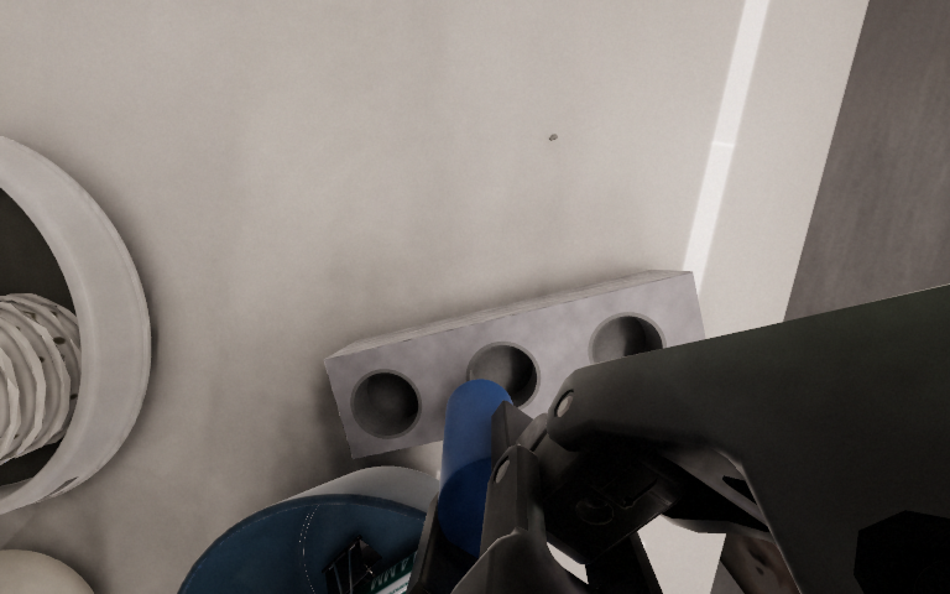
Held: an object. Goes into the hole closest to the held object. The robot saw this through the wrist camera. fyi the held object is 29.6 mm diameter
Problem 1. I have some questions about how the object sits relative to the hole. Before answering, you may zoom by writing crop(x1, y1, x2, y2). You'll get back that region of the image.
crop(350, 320, 580, 550)
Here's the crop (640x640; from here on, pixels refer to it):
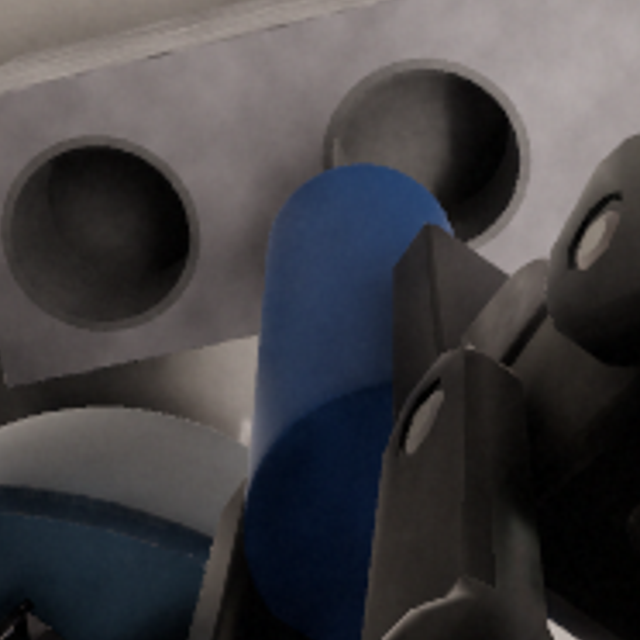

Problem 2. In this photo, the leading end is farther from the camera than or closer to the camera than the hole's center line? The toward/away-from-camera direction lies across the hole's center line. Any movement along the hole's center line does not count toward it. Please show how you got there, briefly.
Leading end at (360, 253), hole at (425, 160)
Gap along the axis ≈ 12.9 mm
Pushed straight in, it lands at (363, 220)
Its miss has a component of 61.4 px farther from the camera
Scale that way ≈ 5.68 px/mm
Offset = 61.4 / 5.68 = 10.8 mm
=> farther

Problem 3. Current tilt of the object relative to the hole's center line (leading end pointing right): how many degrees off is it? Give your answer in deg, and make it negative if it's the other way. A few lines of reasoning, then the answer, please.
Leading end at (360, 253)
30 mm back along its center line: (374, 356)
If it were straight, that would be at (350, 356)
The difference has a component of 23.9 px right
At about 7.87 px/mm, that's 23.9 / 7.87 = 3.0 mm
Its back end leans asin(3.0 / 30) = 6° that way, so its leading end points left
=> -6
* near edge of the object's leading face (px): (361, 162)
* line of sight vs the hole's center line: 19 degrees
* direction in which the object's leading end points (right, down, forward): [-0.05, -0.10, 0.99]
